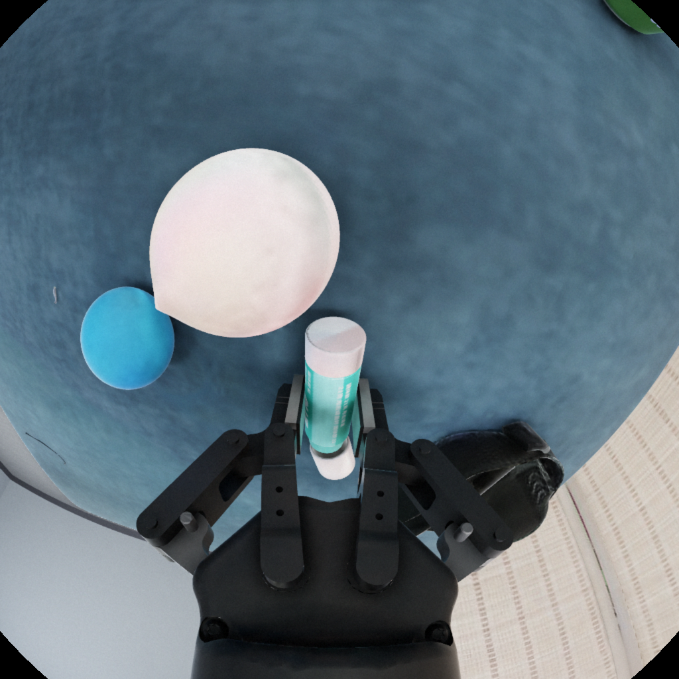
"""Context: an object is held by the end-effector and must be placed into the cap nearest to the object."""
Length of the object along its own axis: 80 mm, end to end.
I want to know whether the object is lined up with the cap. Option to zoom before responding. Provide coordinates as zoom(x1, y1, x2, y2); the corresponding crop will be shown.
zoom(230, 360, 380, 510)
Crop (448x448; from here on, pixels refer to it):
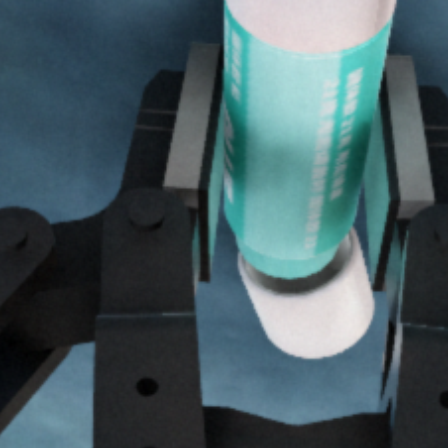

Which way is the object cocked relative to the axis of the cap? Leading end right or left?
Left

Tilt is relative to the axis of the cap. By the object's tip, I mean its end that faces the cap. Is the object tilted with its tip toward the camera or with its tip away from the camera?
It's tilted 9° with its tip away from the camera.

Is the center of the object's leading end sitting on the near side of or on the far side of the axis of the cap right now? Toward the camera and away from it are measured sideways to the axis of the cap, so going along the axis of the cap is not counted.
Near side

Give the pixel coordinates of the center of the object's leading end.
(287, 234)

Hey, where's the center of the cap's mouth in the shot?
(297, 249)

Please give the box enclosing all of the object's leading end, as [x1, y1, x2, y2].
[235, 192, 339, 278]

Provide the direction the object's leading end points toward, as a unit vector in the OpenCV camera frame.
[-0.08, 0.78, 0.63]

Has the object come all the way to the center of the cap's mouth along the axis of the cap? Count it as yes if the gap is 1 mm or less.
No

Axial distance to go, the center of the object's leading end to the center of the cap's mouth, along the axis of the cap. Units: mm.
8.6 mm

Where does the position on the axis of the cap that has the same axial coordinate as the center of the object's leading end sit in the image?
(289, 225)

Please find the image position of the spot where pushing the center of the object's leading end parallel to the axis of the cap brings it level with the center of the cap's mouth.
(296, 258)
